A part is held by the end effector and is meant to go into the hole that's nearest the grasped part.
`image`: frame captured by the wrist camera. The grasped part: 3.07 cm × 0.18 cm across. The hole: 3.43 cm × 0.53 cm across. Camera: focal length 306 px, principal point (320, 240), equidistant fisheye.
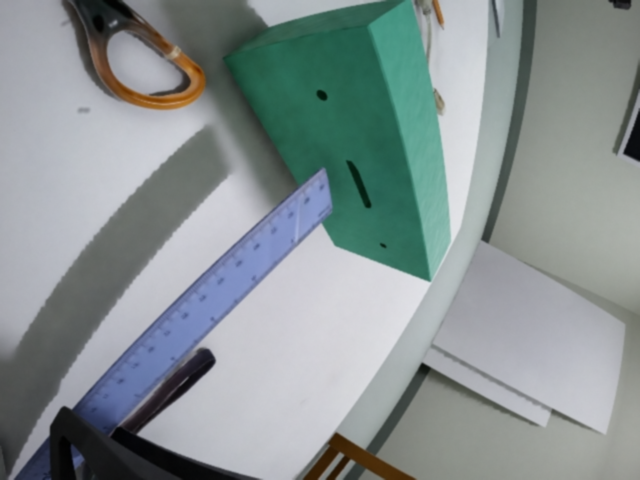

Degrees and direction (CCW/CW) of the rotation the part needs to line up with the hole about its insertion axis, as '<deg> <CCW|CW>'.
11 CCW
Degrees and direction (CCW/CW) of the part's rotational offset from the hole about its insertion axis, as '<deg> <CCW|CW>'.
11 CW
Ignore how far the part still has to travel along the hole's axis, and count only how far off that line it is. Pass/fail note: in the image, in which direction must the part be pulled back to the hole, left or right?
Right
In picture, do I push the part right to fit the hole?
Yes
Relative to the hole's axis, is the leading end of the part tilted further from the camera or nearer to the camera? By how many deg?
2° further
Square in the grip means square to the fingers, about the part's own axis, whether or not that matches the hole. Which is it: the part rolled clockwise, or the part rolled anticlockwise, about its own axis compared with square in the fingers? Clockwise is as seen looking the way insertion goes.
Clockwise
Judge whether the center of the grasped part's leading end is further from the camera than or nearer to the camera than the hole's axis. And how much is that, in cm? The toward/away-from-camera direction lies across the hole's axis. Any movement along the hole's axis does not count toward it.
0.09 cm nearer
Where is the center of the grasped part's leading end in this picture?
(329, 189)
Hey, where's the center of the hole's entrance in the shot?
(360, 186)
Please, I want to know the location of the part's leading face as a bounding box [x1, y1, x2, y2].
[323, 165, 333, 209]
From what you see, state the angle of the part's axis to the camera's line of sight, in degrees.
61
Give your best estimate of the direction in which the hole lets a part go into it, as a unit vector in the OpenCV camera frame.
[0.55, -0.77, 0.33]
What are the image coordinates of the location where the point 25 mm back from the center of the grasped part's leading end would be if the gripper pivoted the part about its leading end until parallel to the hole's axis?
(299, 228)
